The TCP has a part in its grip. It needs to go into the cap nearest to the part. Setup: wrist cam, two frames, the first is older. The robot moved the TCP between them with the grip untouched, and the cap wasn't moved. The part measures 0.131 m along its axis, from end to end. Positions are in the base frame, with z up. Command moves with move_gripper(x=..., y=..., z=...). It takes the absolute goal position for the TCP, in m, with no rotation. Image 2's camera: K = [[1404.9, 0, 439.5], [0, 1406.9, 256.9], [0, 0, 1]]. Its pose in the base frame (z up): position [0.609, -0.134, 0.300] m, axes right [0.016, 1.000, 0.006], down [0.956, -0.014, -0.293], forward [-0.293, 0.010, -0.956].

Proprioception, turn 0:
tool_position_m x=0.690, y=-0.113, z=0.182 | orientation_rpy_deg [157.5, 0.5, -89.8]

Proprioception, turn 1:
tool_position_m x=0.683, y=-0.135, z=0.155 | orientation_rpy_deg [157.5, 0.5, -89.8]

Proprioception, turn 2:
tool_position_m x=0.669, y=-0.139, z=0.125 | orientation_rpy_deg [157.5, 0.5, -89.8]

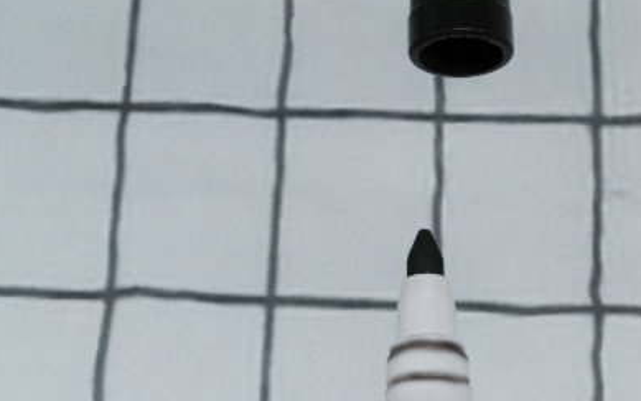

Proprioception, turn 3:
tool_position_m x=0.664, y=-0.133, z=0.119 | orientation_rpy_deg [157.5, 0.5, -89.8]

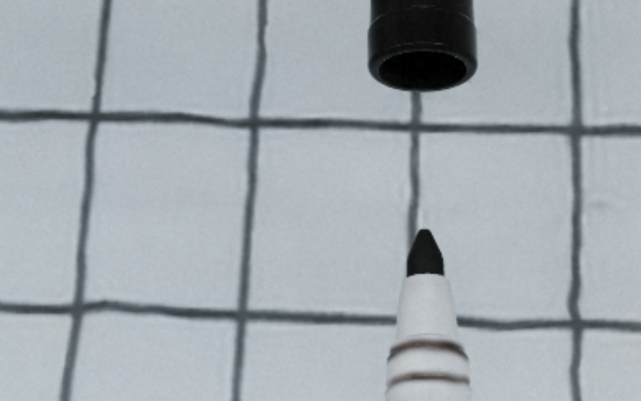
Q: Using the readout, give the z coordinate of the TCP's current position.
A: 0.119 m

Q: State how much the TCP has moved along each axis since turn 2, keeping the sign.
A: x=-0.005, y=0.006, z=-0.006

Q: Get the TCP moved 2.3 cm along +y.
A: move_gripper(x=0.664, y=-0.110, z=0.119)
